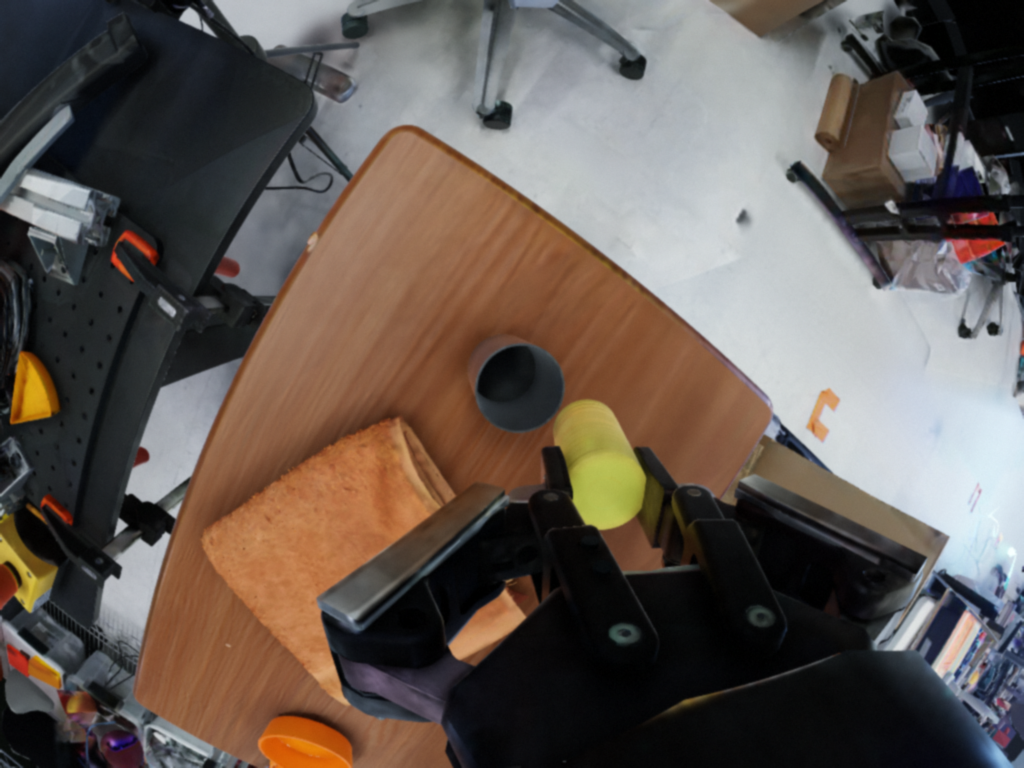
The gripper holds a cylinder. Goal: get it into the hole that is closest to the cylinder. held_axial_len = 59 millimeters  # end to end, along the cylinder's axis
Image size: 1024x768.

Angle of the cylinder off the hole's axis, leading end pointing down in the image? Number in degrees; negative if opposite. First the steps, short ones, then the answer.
Leading end at (585, 430)
50 mm back along its center line: (601, 481)
If it were straight, that would be at (628, 469)
The difference has a component of 10.5 px down in the image
At about 2.62 px/mm, that's 10.5 / 2.62 = 4.0 mm
Its tail end leans asin(4.0 / 50) = 5° that way, so its leading end points up in the image
Final answer: -5
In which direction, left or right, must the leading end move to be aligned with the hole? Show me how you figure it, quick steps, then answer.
Leading end at (585, 430), hole at (520, 389)
Gap along the axis ≈ 21.4 mm
Pushed straight in, it lands at (572, 418)
Its miss has a component of 52.1 px right
Scale that way ≈ 2.0 px/mm
Offset = 52.1 / 2.0 = 26.0 mm
Final answer: Left
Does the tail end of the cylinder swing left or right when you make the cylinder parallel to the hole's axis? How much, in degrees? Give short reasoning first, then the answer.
Leading end at (585, 430)
50 mm back along its center line: (601, 481)
If it were straight, that would be at (628, 469)
The difference has a component of 25.7 px left
At about 2.62 px/mm, that's 25.7 / 2.62 = 9.8 mm
Its tail end leans asin(9.8 / 50) = 11° that way, so its leading end points right
Final answer: 11° right
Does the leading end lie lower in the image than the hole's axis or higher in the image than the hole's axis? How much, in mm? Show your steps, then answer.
Leading end at (585, 430), hole at (520, 389)
Gap along the axis ≈ 21.4 mm
Pushed straight in, it lands at (572, 418)
Its miss has a component of 31.4 px down in the image
Scale that way ≈ 2.0 px/mm
Offset = 31.4 / 2.0 = 15.7 mm
Final answer: 15.7 mm lower
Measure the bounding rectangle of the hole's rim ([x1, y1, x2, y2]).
[477, 345, 562, 430]
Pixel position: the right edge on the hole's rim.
(562, 387)
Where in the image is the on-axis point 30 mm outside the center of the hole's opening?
(533, 403)
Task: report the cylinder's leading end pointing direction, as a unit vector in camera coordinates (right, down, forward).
[0.04, -0.26, 0.96]
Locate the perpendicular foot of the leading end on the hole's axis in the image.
(529, 398)
